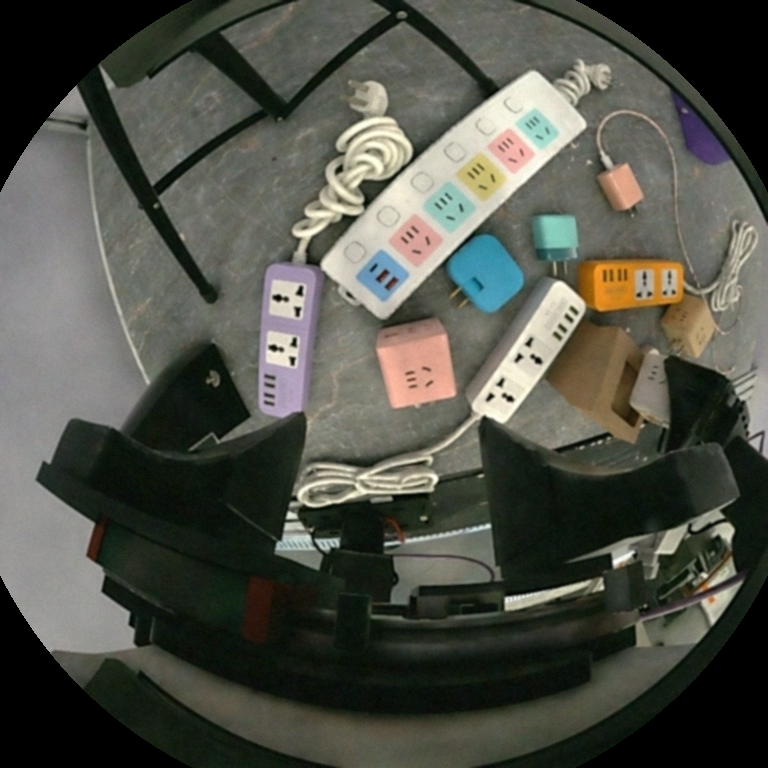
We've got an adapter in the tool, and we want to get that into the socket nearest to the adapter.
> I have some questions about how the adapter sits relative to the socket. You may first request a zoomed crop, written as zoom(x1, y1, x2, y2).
zoom(570, 310, 710, 450)
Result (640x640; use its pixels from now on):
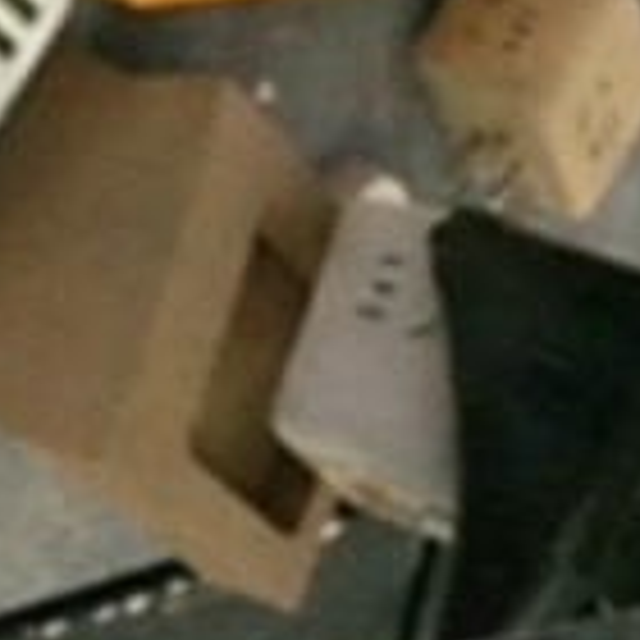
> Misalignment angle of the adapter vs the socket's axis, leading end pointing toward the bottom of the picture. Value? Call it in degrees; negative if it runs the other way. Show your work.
Leading end at (347, 351)
30 mm back along its center line: (443, 379)
If it were straight, that would be at (446, 369)
The difference has a component of 9.9 px toward the bottom of the picture
At about 4.57 px/mm, that's 9.9 / 4.57 = 2.2 mm
Its tail end leans asin(2.2 / 30) = 4° that way, so its leading end points toward the top of the picture
Final answer: -4
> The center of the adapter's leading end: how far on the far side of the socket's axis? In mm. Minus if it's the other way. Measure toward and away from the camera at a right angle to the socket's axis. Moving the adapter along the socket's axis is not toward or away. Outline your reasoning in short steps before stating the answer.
Leading end at (347, 351), socket at (287, 375)
Gap along the axis ≈ 4.3 mm
Pushed straight in, it lands at (333, 349)
Its miss has a component of 41.7 px to the far side
Scale that way ≈ 2.02 px/mm
Offset = 41.7 / 2.02 = 20.6 mm
Final answer: 20.6
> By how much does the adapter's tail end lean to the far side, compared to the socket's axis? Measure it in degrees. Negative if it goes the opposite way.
-2
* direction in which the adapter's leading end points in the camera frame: [-0.11, -0.19, 0.97]
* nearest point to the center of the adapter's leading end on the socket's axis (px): (301, 378)
